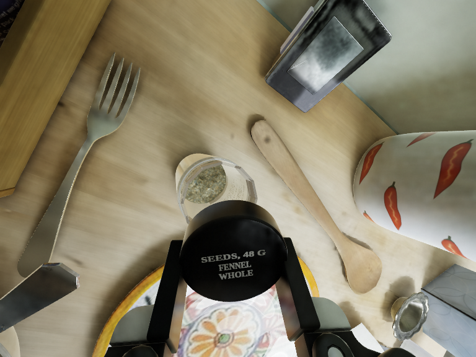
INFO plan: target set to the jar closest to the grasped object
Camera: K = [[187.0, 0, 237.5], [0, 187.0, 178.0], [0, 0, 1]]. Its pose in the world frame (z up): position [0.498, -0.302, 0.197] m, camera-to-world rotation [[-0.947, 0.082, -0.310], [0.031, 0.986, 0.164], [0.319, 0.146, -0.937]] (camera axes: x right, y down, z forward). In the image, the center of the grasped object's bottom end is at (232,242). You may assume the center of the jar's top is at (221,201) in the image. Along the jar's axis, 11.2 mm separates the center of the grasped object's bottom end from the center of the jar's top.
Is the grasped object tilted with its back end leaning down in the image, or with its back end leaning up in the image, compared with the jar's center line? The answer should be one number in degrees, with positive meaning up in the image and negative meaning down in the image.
-11

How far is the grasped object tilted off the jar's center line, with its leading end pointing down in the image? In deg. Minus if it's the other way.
-11

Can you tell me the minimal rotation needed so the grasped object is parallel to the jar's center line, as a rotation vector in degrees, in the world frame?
[11, -14, 0]

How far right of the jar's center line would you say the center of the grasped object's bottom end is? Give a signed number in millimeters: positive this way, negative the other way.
3

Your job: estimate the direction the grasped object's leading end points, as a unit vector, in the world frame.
[-0.24, -0.19, -0.95]

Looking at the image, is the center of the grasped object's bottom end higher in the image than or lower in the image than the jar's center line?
Lower

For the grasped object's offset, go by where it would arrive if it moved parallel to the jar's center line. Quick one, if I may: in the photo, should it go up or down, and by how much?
Up, 19 mm

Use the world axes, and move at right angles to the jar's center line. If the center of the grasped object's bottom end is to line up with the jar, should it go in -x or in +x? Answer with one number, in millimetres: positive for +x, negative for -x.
2

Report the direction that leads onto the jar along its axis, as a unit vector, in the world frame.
[0.00, 0.00, -1.00]

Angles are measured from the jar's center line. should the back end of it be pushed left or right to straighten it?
right
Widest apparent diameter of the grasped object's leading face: 96 px
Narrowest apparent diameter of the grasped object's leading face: 79 px
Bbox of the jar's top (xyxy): [181, 162, 256, 237]
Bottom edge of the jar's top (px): (222,237)
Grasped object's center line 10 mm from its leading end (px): (234,257)
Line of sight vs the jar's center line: 21 degrees
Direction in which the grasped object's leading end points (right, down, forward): [-0.09, -0.34, 0.93]
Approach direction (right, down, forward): [-0.32, -0.15, 0.94]
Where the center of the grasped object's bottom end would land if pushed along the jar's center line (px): (226,233)
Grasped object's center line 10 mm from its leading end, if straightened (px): (239,253)
